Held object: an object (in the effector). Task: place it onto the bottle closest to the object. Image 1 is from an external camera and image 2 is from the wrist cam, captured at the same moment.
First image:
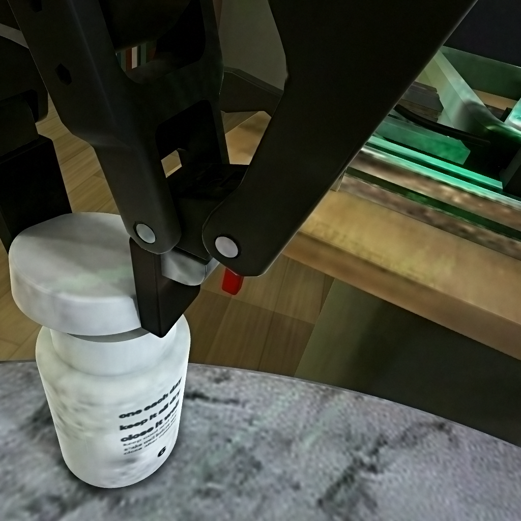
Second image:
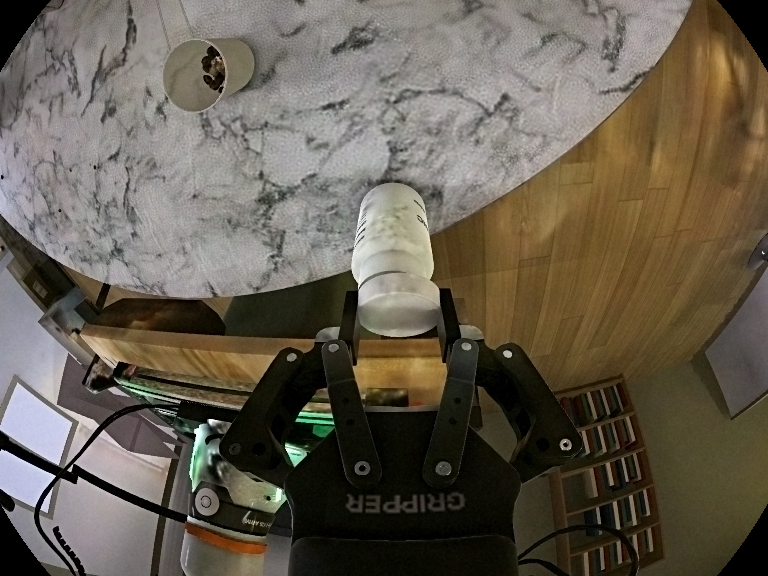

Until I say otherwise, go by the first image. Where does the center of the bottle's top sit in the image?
(115, 292)

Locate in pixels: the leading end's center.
(99, 282)

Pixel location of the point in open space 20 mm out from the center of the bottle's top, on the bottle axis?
(112, 243)

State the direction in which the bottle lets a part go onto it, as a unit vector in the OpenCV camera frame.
[-0.20, 0.76, 0.62]

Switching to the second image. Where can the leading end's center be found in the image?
(399, 298)

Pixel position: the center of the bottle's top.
(392, 296)

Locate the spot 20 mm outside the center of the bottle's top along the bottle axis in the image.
(392, 324)

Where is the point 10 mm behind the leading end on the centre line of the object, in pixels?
(399, 313)

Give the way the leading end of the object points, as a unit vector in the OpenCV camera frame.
[0.02, -0.81, 0.59]

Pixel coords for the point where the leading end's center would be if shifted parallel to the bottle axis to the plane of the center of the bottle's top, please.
(398, 293)

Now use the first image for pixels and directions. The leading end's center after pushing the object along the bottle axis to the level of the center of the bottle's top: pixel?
(100, 291)

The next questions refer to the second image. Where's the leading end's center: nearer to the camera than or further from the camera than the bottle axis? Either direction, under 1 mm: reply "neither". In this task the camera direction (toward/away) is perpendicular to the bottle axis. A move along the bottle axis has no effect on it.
Nearer

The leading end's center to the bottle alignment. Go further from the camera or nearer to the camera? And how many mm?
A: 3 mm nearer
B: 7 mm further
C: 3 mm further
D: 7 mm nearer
C

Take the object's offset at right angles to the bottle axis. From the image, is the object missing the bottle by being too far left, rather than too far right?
No

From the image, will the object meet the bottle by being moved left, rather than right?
Yes

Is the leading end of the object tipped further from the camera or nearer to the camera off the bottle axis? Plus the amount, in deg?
8 degrees nearer

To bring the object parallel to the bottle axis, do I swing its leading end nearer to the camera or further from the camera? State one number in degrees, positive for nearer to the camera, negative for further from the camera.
-8

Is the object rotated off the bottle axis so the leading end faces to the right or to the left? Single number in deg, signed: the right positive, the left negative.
0
